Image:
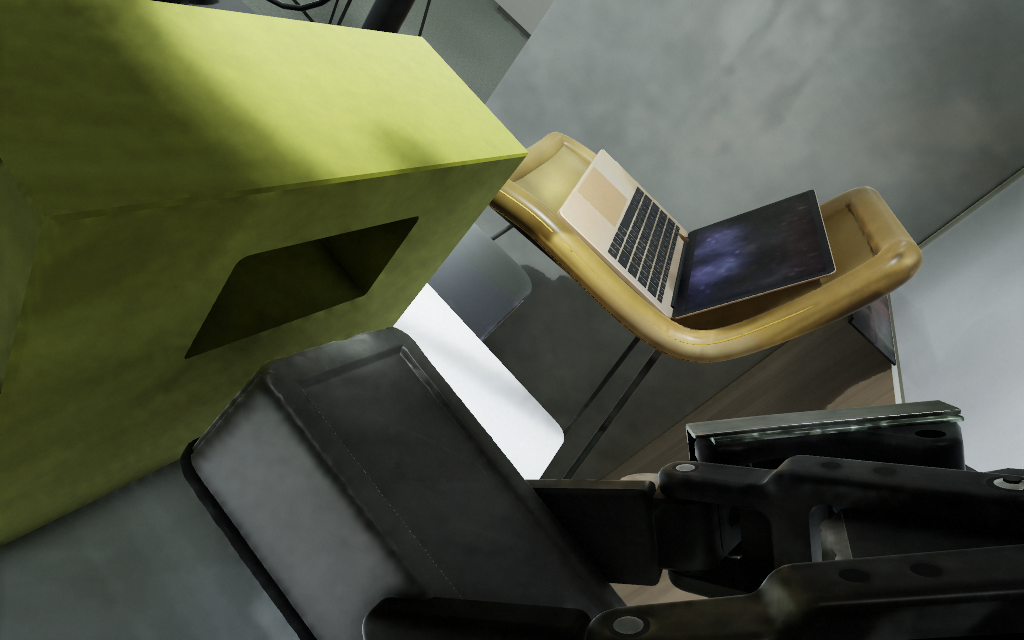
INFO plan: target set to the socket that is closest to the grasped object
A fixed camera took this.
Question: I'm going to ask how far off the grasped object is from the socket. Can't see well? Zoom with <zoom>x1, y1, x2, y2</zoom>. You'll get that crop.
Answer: <zoom>0, 0, 600, 600</zoom>
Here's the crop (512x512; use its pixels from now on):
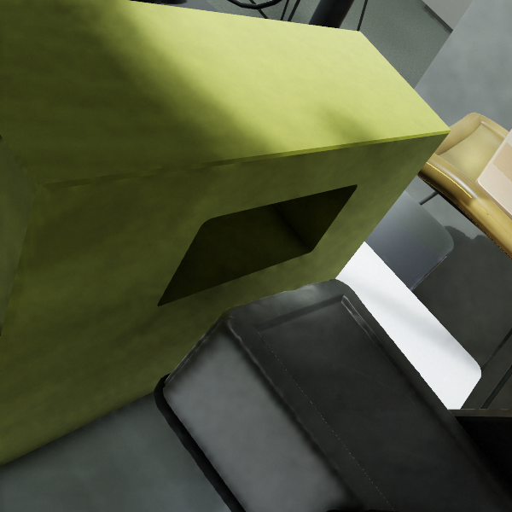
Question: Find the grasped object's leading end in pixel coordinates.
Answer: [252, 321]
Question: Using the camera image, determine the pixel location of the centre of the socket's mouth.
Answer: [267, 239]
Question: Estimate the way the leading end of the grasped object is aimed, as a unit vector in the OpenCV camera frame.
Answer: [-0.64, -0.76, 0.13]
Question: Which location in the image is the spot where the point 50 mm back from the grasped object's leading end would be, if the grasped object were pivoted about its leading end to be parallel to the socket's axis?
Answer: [376, 478]
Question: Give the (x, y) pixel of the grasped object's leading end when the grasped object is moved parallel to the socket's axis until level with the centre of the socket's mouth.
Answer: [222, 285]
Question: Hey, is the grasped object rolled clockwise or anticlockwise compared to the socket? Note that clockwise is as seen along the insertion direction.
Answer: clockwise
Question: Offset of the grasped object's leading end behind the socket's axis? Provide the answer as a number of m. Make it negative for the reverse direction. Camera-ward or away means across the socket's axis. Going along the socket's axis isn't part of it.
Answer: 0.0075
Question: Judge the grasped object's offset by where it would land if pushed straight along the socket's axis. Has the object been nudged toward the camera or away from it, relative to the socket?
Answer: Away from it
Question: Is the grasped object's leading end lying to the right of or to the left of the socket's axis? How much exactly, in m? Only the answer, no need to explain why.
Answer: left, 0.0157 m
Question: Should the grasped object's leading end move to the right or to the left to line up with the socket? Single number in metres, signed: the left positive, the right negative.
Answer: -0.0157
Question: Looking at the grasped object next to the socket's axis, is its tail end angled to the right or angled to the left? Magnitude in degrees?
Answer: left, 1 deg
